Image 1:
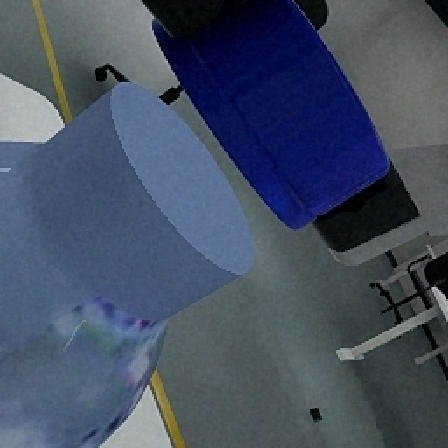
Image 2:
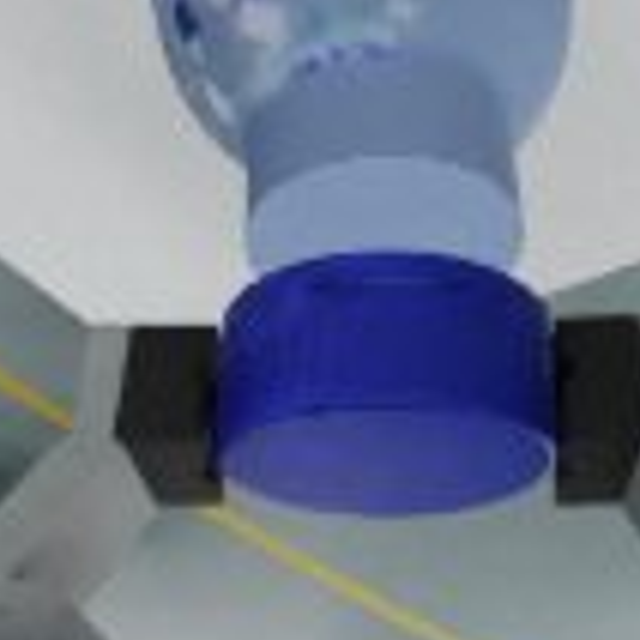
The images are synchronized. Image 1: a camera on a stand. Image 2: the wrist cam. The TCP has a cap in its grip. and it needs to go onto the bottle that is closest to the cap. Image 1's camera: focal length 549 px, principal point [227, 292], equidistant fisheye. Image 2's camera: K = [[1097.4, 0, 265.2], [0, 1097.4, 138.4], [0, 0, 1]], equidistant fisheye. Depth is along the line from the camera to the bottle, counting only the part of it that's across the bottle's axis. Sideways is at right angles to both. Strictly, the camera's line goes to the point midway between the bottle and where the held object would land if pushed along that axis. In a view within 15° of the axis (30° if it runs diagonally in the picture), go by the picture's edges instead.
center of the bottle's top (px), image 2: [385, 248]
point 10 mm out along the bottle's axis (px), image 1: [241, 137]
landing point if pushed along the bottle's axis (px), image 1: [187, 150]
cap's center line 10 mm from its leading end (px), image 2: [387, 408]
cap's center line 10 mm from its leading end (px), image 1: [280, 88]
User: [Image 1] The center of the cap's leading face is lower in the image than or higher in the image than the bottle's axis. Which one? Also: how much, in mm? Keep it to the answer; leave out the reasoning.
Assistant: 3.1 mm higher
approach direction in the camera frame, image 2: [0.00, -0.74, 0.67]
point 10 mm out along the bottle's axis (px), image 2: [390, 316]
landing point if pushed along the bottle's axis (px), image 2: [383, 279]
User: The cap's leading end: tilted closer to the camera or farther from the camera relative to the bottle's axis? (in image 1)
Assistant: closer
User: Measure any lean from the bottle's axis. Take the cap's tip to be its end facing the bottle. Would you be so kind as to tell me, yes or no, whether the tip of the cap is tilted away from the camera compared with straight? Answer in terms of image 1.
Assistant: No
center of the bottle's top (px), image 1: [188, 173]
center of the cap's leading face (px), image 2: [387, 334]
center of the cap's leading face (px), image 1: [227, 123]
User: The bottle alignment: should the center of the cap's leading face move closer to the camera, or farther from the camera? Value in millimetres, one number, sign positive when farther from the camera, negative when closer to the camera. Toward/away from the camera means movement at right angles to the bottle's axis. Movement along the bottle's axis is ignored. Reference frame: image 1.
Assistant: -6.0
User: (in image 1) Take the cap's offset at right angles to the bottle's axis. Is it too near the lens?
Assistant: No
